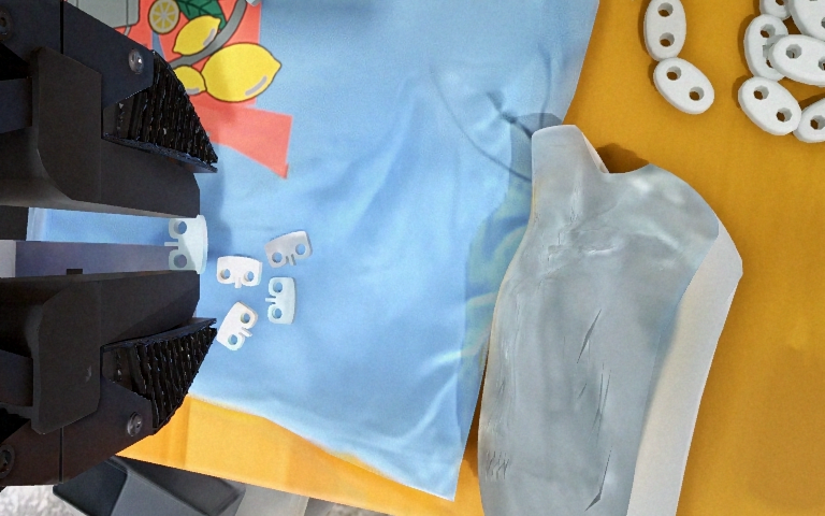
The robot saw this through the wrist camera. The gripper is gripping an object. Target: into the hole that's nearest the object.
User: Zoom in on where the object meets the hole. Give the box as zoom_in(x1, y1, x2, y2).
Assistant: zoom_in(0, 60, 360, 420)
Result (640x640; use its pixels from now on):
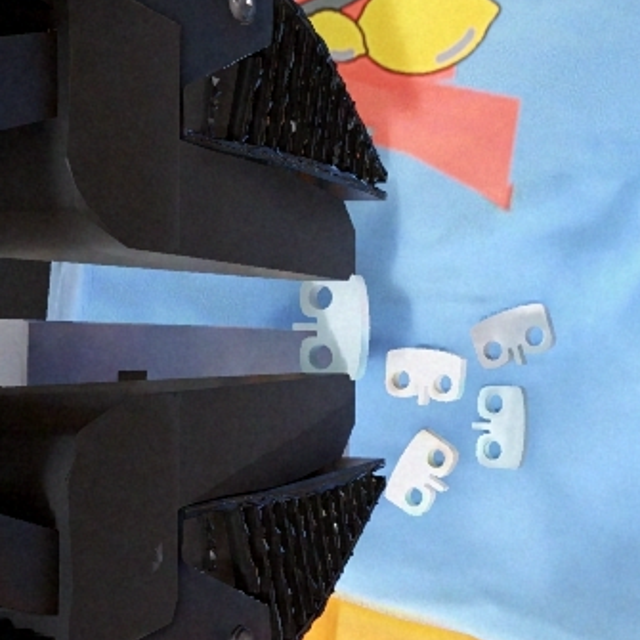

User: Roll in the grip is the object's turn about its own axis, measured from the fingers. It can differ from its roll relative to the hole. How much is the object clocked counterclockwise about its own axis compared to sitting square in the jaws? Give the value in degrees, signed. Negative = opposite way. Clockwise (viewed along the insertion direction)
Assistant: 0

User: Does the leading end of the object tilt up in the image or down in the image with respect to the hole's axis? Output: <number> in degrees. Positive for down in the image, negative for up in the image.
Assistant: 1

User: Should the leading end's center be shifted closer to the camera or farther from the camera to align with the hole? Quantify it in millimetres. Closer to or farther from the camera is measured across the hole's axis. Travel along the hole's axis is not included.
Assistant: Closer, 8.5 mm

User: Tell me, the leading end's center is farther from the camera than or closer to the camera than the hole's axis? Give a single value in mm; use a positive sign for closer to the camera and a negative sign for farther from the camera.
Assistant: -8.5

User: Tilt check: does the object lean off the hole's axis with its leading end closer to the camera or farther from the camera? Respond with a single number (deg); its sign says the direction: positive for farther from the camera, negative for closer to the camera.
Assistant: -6

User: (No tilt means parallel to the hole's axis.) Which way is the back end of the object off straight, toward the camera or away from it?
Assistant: Away from the camera, by 6°.

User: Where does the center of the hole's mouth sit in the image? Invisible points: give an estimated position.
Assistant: [131, 433]

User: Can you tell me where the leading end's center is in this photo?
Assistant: [297, 326]

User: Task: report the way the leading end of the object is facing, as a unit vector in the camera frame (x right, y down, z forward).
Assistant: [-0.99, -0.01, 0.11]

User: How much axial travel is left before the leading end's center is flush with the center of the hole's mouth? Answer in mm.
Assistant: 24.9 mm

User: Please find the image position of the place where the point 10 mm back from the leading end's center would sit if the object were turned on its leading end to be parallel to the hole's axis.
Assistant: [349, 327]

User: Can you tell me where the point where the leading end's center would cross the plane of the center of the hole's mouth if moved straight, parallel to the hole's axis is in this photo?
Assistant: [172, 323]

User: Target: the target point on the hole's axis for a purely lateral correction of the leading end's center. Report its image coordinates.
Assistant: [261, 439]
